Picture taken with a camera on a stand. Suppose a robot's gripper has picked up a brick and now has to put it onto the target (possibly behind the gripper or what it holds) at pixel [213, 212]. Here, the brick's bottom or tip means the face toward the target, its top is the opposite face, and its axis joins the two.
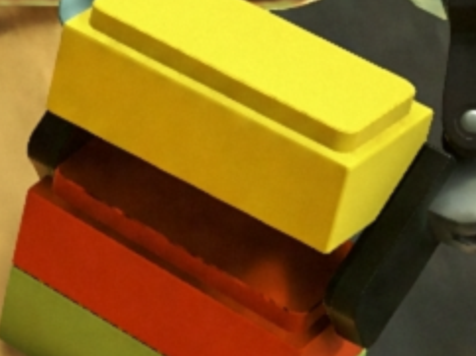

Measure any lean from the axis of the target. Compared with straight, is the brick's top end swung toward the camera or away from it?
The top end is swung away from the camera.
